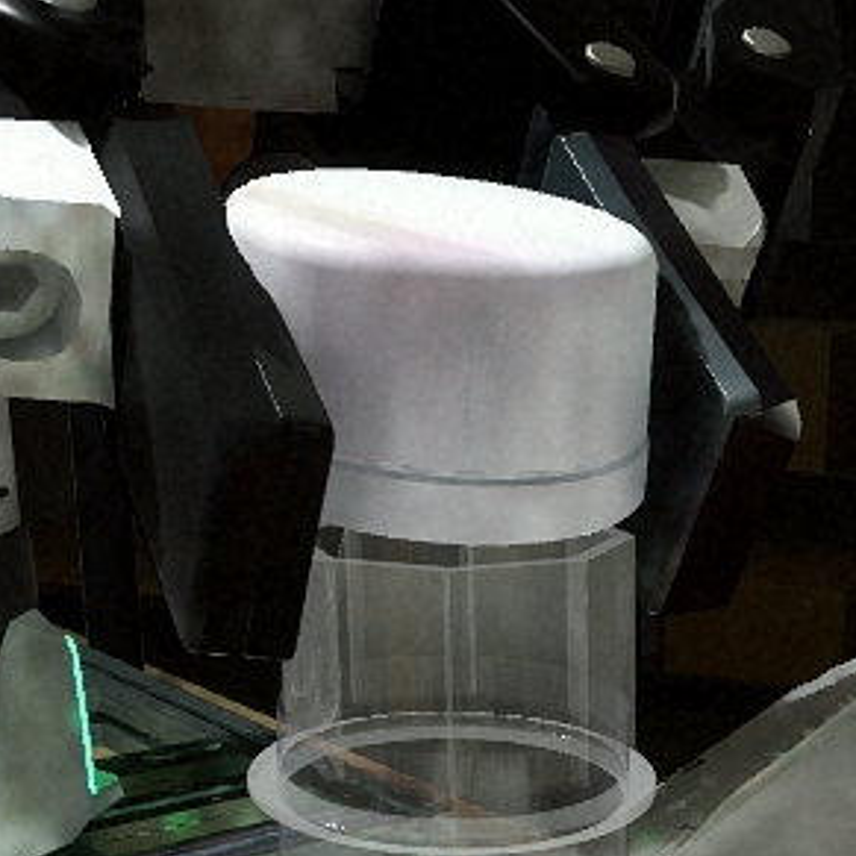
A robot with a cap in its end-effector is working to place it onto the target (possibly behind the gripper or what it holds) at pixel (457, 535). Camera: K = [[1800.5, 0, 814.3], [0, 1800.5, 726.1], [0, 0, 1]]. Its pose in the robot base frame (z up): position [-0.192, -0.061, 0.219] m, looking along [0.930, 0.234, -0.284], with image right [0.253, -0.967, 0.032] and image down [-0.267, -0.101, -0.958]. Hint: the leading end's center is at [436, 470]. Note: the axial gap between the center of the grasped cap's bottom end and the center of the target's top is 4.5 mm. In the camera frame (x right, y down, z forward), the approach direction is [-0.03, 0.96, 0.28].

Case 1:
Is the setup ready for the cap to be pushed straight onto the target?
Not yet. Swing the cap's rear end 5 deg left and 11 deg farther from the camera, pivoting on its leading end. Shift the cap 1.4 mm right and 3.3 mm closer to the camera. Then push it straight on.
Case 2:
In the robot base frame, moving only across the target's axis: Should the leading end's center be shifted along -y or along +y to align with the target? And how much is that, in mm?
-y, 2.7 mm
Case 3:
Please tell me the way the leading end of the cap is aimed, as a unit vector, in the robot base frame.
[0.14, 0.15, -0.98]
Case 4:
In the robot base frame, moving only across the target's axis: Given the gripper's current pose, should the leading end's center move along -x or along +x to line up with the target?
-x
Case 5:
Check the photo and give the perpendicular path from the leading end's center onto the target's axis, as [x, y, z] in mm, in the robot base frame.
[-2.4, -2.7, 0.0]
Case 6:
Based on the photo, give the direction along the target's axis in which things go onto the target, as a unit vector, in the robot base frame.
[0.00, 0.00, -1.00]
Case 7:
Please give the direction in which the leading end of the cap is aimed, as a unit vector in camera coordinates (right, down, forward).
[-0.15, 0.89, 0.44]
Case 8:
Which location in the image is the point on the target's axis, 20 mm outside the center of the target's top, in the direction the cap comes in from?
[450, 263]
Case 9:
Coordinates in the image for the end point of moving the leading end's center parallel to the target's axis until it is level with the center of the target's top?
[438, 527]
